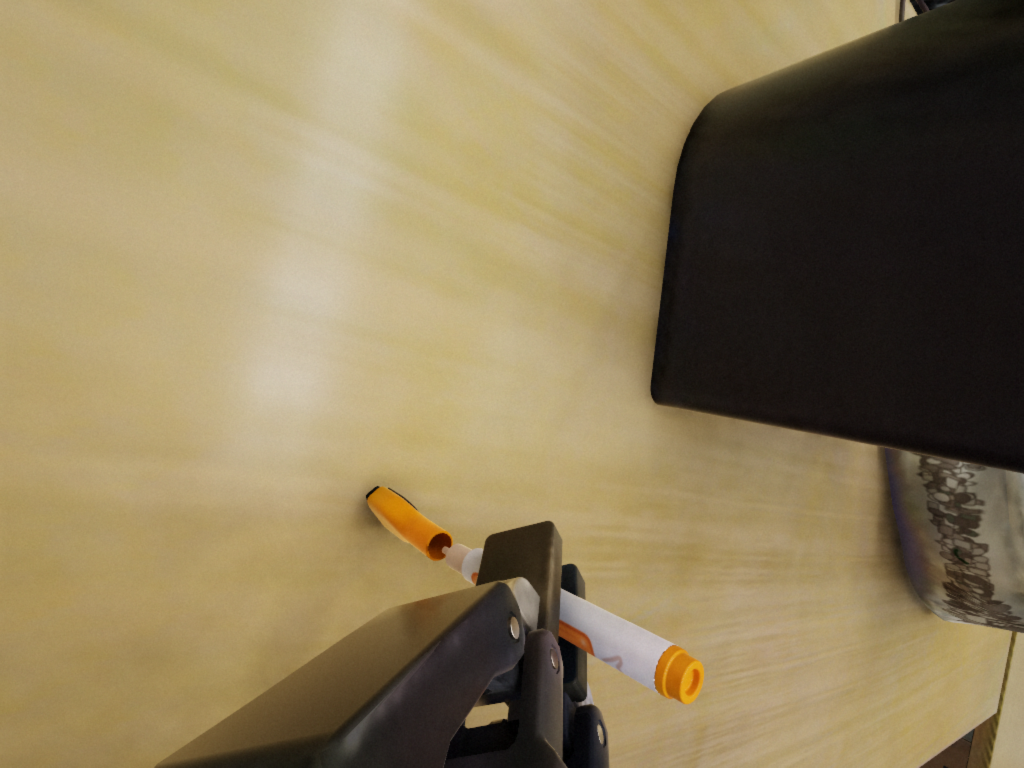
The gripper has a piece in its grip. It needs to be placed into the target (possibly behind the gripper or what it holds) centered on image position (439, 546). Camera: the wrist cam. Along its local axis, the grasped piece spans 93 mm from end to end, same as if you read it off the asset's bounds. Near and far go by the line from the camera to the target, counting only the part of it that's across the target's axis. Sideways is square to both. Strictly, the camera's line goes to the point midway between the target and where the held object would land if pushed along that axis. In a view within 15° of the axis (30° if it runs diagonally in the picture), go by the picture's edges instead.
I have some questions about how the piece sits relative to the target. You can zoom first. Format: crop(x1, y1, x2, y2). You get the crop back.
crop(410, 500, 510, 600)
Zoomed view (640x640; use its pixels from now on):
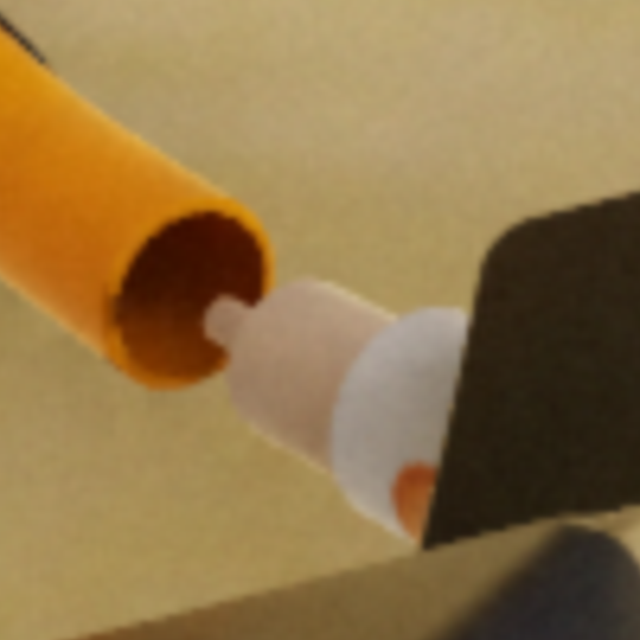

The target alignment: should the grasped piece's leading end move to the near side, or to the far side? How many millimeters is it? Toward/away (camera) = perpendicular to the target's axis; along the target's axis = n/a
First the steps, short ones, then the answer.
Leading end at [213, 314], target at [191, 294]
Gap along the axis ≈ 2.2 mm
Pushed straight in, it lands at [192, 299]
Its miss has a component of 4.2 px to the far side
Scale that way ≈ 15.34 px/mm
Offset = 4.2 / 15.34 = 0.3 mm
Final answer: 0.3 mm to the near side

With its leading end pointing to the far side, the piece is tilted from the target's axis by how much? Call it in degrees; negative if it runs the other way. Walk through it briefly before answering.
Leading end at [213, 314]
10 mm back along its center line: [321, 374]
If it were straight, that would be at [312, 384]
The difference has a component of 2.3 px to the far side
At about 15.74 px/mm, that's 2.3 / 15.74 = 0.1 mm
Its tail end leans asin(0.1 / 10) = 1° that way, so its leading end points to the near side
Final answer: -1

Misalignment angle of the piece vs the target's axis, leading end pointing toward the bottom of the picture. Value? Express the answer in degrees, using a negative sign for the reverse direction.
+4

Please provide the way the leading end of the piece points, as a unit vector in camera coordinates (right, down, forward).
[-0.63, -0.07, 0.77]

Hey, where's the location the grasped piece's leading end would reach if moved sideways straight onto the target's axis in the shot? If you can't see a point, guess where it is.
[212, 309]
